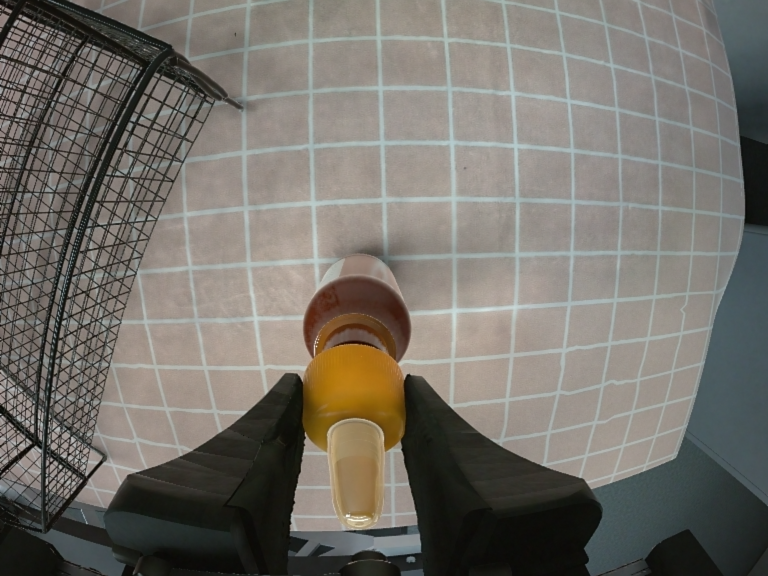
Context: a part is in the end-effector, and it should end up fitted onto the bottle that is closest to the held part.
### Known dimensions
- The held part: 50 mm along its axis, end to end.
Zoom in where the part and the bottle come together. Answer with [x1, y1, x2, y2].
[180, 256, 500, 576]
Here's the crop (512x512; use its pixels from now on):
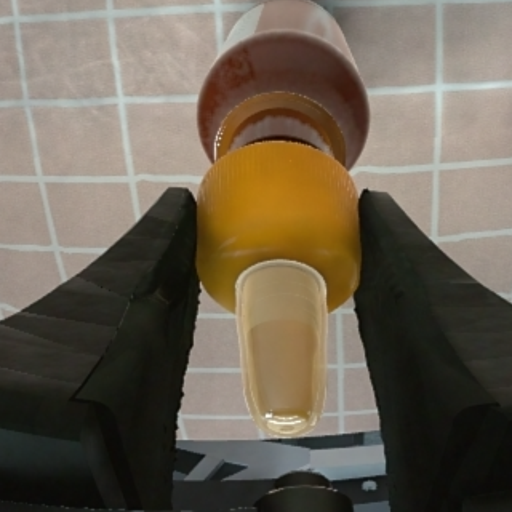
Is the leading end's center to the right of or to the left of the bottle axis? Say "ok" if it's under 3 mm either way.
ok
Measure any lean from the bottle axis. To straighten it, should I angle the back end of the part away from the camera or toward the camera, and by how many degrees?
Toward the camera, 16 degrees
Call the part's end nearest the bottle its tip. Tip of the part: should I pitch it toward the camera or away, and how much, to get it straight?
Away, 16°
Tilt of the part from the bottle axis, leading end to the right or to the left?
Left
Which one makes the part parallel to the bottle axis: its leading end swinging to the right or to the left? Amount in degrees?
2° right
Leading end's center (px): [277, 203]
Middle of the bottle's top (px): [280, 189]
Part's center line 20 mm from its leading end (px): [278, 279]
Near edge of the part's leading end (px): [281, 139]
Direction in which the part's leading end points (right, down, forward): [-0.06, -0.47, 0.88]
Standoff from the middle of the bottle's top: 6.3 mm
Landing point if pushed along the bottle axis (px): [278, 190]
